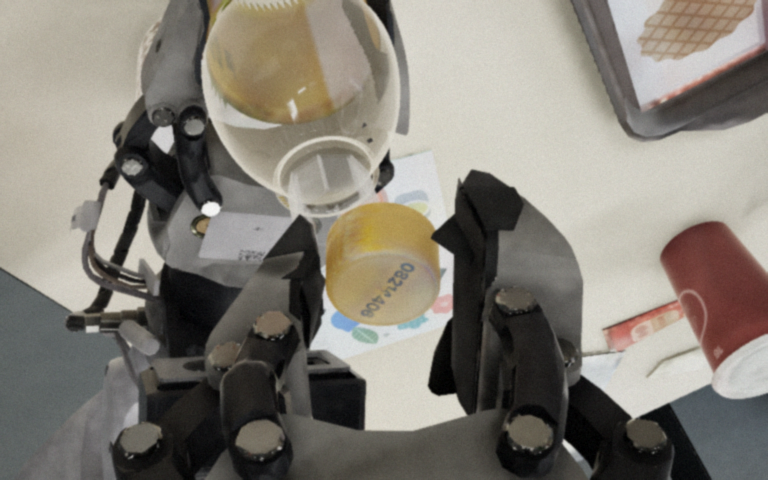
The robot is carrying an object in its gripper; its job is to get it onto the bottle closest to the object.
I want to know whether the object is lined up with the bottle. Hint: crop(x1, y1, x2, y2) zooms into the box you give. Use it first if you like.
crop(230, 100, 510, 380)
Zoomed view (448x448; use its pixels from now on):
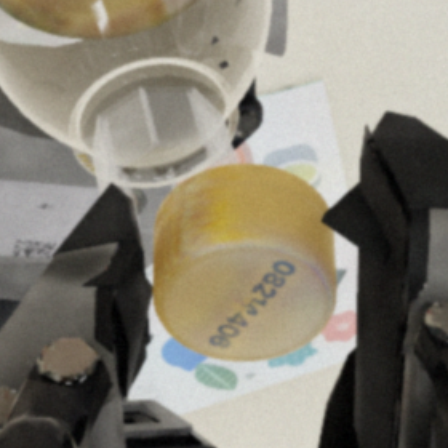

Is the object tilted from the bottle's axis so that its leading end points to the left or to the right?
right

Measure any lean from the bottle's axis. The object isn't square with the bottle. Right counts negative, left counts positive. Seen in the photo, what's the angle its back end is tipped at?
12°

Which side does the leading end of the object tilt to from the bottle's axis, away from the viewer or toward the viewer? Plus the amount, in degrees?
7° away

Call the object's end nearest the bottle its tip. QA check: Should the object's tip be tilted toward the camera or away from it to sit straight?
The tip should be tilted 7° toward the camera.
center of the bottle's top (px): [171, 189]
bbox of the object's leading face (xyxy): [154, 162, 332, 289]
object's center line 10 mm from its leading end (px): [244, 273]
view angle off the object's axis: 44°
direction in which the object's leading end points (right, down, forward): [-0.01, -0.69, 0.72]

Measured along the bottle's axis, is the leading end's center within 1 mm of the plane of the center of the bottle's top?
no
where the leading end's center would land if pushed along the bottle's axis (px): [226, 174]
